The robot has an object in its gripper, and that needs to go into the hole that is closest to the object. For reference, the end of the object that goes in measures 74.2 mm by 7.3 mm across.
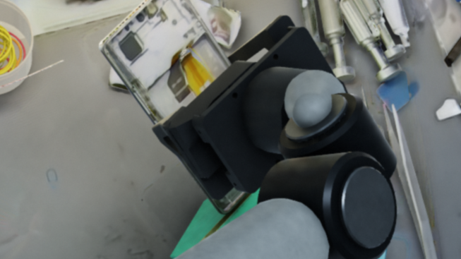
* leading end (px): (255, 183)
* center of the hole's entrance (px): (236, 206)
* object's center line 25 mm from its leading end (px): (238, 158)
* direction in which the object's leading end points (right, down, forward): [0.49, 0.73, 0.47]
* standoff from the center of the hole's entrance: 2.8 mm
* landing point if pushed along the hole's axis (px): (258, 186)
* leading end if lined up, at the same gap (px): (234, 203)

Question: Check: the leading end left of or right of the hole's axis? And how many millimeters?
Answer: 21.5 mm right

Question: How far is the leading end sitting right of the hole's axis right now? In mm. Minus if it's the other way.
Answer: 21.5

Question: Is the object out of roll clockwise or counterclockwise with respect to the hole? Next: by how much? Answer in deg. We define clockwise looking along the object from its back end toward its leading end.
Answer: 5 degrees counterclockwise

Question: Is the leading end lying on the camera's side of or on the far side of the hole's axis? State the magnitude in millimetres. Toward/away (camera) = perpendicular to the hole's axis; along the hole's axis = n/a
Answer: Can't tell exactly from this view: probably between 3.0 mm to the camera's side and 7.0 mm to the far side. I'd look again from closer, or from another side.

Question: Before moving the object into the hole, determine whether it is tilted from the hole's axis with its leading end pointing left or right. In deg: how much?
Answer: 5 degrees left

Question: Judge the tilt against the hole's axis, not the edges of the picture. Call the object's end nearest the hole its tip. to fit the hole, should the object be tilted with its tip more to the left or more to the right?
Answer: right

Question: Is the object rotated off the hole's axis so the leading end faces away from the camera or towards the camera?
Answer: away
